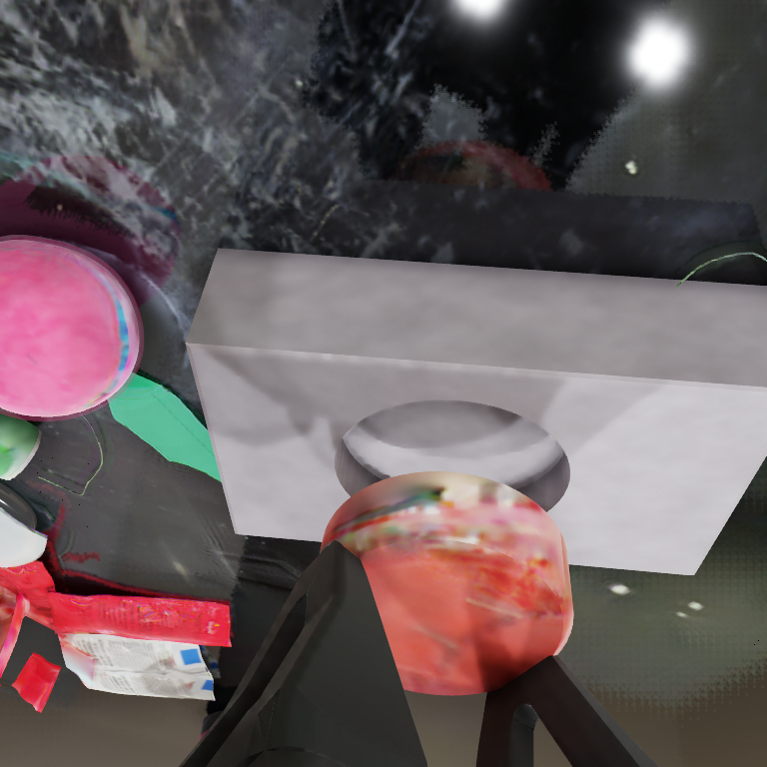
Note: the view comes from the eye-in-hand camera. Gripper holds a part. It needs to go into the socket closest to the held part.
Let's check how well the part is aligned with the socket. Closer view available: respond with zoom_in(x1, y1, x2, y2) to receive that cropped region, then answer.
zoom_in(210, 260, 610, 660)
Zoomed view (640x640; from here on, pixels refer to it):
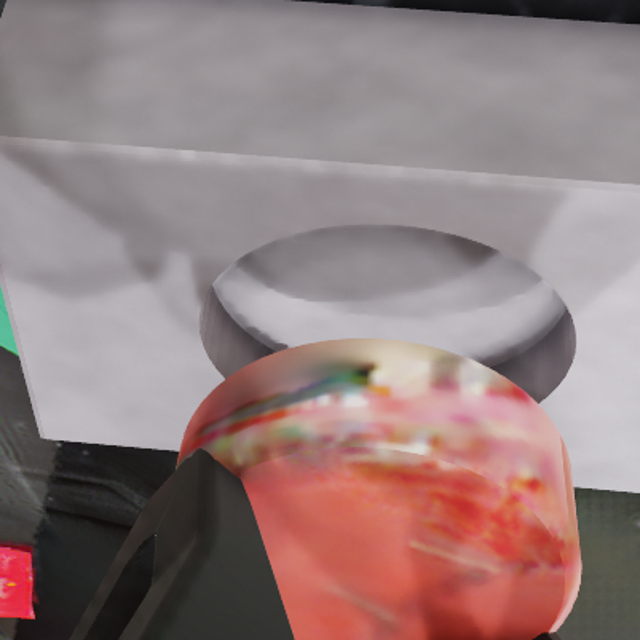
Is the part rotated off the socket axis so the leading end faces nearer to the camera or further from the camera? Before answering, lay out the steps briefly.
Leading end at (373, 472)
10 mm back along its center line: (370, 531)
If it were straight, that would be at (369, 541)
The difference has a component of 8.1 px nearer to the camera
At about 3.52 px/mm, that's 8.1 / 3.52 = 2.3 mm
Its tail end leans asin(2.3 / 10) = 13° that way, so its leading end points further from the camera
Answer: further
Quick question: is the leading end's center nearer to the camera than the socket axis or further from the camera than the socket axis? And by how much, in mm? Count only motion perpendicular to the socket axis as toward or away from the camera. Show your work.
Leading end at (373, 472), socket at (384, 343)
Gap along the axis ≈ 21.3 mm
Pushed straight in, it lands at (381, 341)
Its miss has a component of 1.5 px nearer to the camera
Scale that way ≈ 3.9 px/mm
Offset = 1.5 / 3.9 = 0.4 mm
Answer: 0.4 mm nearer
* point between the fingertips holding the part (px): (343, 554)
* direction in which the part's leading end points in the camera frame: [0.10, -0.59, 0.80]
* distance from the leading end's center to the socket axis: 0.7 mm
